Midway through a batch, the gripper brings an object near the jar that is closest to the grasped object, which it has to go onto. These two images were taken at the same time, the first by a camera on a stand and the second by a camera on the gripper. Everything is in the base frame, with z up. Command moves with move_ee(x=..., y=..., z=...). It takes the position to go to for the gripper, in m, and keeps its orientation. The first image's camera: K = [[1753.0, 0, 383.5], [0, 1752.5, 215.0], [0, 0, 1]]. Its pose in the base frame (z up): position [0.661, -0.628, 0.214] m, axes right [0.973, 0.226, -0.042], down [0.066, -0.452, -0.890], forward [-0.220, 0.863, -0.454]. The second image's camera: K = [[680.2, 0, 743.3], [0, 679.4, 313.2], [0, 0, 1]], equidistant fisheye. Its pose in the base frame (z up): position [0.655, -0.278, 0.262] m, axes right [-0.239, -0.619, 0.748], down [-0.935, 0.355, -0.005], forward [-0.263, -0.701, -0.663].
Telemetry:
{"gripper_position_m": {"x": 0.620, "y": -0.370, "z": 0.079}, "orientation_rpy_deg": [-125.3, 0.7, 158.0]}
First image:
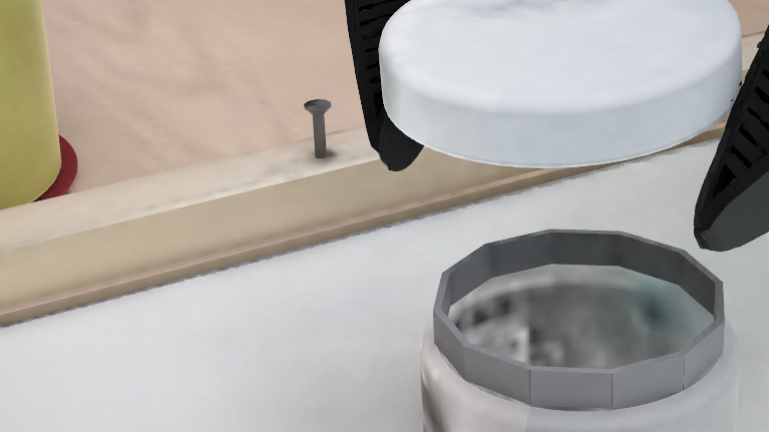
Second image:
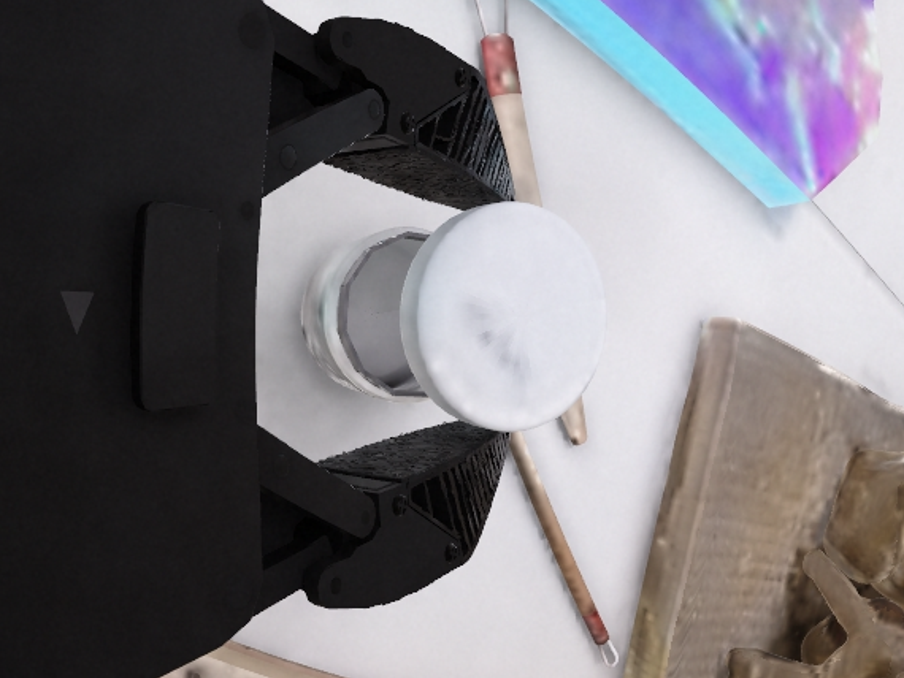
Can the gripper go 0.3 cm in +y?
move_ee(x=0.620, y=-0.367, z=0.079)
